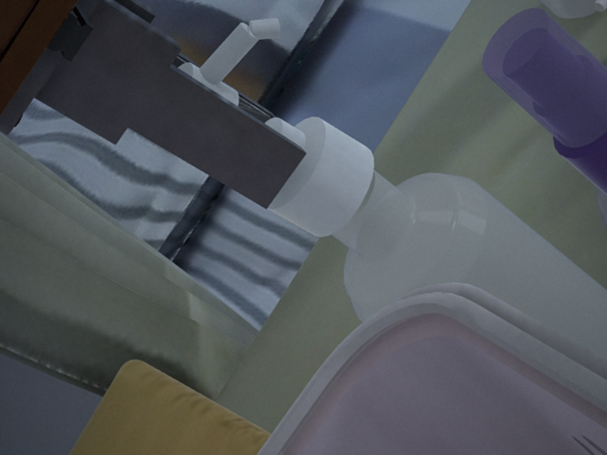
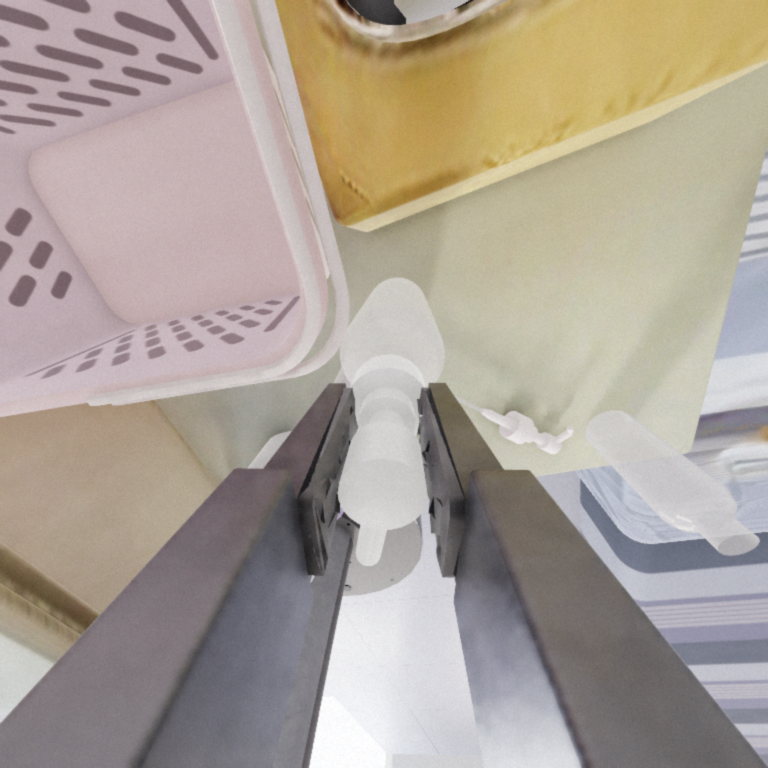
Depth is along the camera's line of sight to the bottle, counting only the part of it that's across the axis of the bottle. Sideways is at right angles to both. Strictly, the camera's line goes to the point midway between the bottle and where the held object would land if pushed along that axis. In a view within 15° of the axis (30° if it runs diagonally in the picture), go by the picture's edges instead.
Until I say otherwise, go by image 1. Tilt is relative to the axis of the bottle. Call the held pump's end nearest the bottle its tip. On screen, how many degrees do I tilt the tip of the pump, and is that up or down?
4°, down
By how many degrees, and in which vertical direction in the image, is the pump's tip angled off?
4° up
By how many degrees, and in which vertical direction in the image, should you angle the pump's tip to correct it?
4° down
